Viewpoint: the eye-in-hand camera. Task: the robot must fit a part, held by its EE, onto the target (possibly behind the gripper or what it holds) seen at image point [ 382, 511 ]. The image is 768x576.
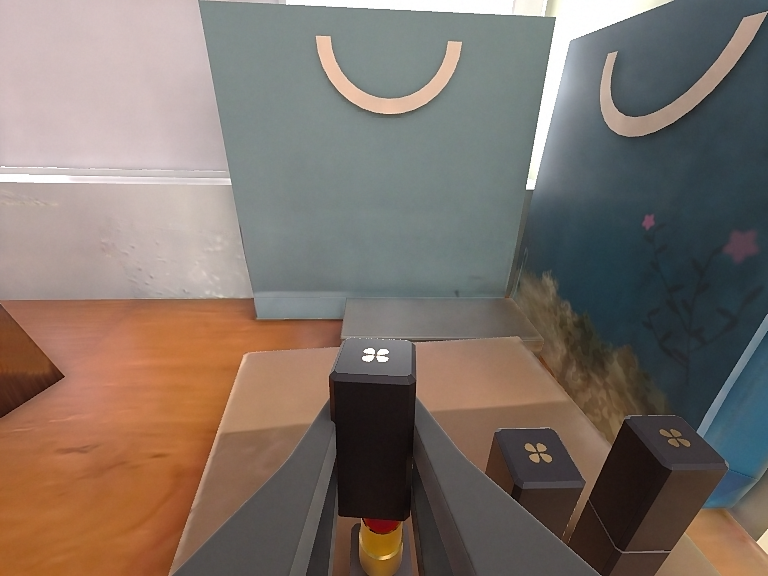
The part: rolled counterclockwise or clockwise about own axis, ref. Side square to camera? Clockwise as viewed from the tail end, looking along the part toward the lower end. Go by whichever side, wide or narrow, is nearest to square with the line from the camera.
Clockwise

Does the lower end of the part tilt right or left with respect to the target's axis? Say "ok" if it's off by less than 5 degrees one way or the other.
ok

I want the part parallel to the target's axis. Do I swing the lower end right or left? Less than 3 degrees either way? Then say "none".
none

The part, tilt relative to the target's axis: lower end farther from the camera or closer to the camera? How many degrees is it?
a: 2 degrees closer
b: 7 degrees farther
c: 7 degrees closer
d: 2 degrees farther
c

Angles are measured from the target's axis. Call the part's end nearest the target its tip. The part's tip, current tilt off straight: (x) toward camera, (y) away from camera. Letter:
x

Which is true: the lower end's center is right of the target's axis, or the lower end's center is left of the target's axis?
Left

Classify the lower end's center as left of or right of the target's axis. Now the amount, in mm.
2 mm left

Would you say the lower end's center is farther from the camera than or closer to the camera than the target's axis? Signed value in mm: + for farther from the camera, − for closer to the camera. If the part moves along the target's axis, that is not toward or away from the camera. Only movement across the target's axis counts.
0

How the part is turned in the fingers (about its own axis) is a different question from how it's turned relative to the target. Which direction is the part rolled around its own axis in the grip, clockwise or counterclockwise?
Clockwise

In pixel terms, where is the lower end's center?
(375, 485)

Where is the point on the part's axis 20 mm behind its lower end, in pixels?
(375, 431)

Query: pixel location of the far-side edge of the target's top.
(382, 491)

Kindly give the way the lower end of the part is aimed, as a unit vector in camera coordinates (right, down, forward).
[-0.01, 0.95, 0.32]

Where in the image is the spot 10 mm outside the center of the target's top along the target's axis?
(383, 491)

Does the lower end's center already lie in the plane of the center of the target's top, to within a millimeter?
No

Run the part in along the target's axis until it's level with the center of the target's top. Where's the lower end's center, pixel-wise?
(374, 510)

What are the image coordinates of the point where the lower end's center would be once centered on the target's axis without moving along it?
(383, 487)
